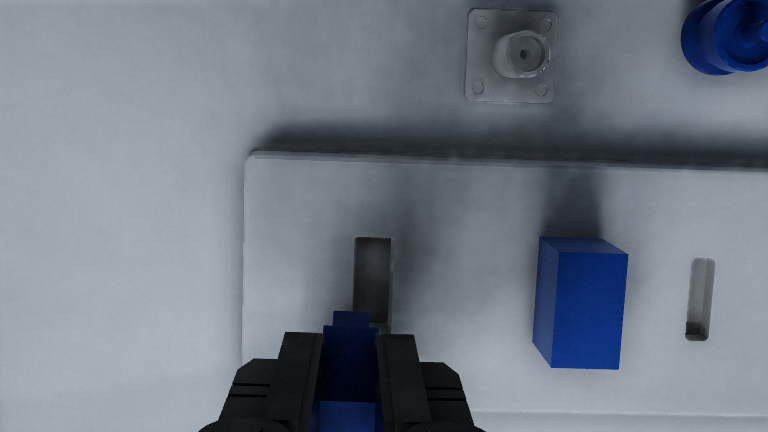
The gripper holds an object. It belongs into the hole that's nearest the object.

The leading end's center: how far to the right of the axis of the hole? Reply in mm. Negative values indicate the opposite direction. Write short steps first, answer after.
Leading end at (349, 355), hole at (372, 287)
Gap along the axis ≈ 2.7 mm
Pushed straight in, it lands at (349, 351)
Its miss has a component of 28.3 px to the left
Scale that way ≈ 5.18 px/mm
Offset = 28.3 / 5.18 = 5.5 mm
So: -5.5
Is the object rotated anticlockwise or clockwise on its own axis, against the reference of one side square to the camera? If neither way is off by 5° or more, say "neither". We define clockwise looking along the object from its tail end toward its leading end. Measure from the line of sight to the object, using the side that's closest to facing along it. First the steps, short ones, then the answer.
Across its leading end, its midline runs from (331, 354) to (366, 356)
Square to the camera, that would run from (331, 354) to (366, 355)
So it's rolled about 1° clockwise
So: neither
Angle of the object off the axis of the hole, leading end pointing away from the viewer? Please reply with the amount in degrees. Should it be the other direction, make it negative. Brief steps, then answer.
If it were straight, the object would be seen about 17° from end-on
It's seen about 27° from end-on
Its tail end leans 27 - 17 = 10° away from the viewer, so its leading end points toward the viewer
So: -10
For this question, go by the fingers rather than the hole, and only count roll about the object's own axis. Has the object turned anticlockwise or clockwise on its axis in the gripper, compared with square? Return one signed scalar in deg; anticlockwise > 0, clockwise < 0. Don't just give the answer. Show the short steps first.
Across its leading end, its midline runs from (331, 354) to (366, 356)
Square in the fingers, that would run from (331, 355) to (366, 355)
So it's rolled about 1° clockwise
So: -1
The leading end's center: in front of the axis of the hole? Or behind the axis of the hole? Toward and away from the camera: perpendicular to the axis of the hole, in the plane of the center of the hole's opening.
Behind
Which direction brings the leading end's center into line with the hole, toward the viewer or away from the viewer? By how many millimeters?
12.2 mm toward
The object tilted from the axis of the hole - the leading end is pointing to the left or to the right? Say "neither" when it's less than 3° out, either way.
neither
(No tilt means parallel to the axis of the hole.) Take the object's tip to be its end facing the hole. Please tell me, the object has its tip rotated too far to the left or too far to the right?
Too far to the right.
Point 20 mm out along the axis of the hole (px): (376, 314)
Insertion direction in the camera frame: [-0.05, -0.15, 0.99]
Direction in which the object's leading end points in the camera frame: [-0.02, -0.31, 0.95]
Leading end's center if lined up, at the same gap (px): (373, 291)
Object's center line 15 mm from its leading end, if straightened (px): (349, 381)
